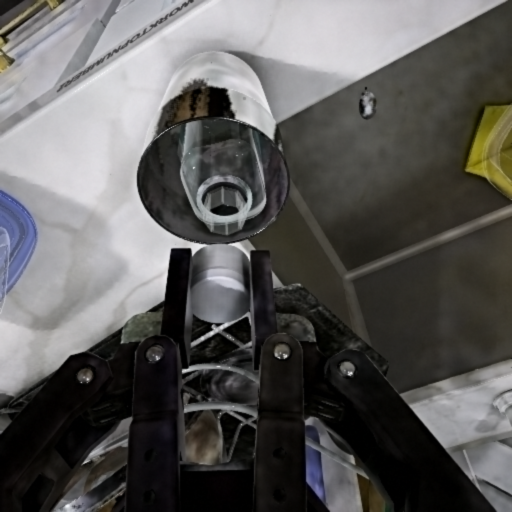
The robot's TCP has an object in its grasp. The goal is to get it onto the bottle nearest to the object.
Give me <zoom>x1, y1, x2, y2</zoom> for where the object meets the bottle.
<zoom>140, 170, 290, 320</zoom>
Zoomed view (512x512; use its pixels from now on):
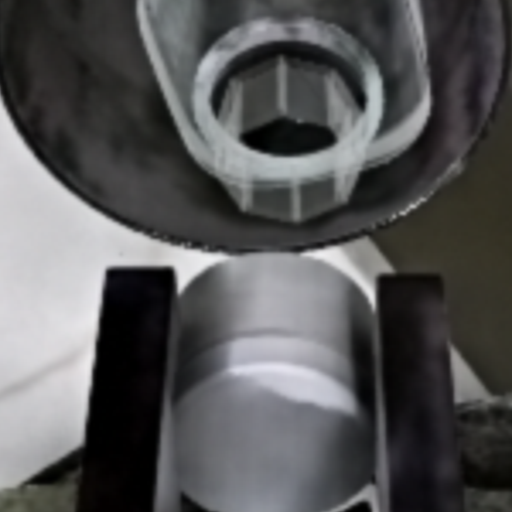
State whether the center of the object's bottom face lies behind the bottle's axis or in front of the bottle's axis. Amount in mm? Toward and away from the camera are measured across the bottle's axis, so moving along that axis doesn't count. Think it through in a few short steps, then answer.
Leading end at [273, 329], bottle at [289, 167]
Gap along the axis ≈ 25.0 mm
Pushed straight on, it lands at [273, 188]
Its miss has a component of 21.3 px away from the viewer
Scale that way ≈ 6.4 px/mm
Offset = 21.3 / 6.4 = 3.3 mm
Final answer: Behind, 3.3 mm
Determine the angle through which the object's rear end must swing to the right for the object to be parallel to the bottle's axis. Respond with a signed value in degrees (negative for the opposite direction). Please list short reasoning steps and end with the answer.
Leading end at [273, 329]
10 mm back along its center line: [272, 391]
If it were straight, that would be at [273, 394]
The difference has a component of 1.1 px to the left
At about 9.36 px/mm, that's 1.1 / 9.36 = 0.1 mm
Its rear end leans asin(0.1 / 10) = 1° that way, so its leading end points to the right
Final answer: 1
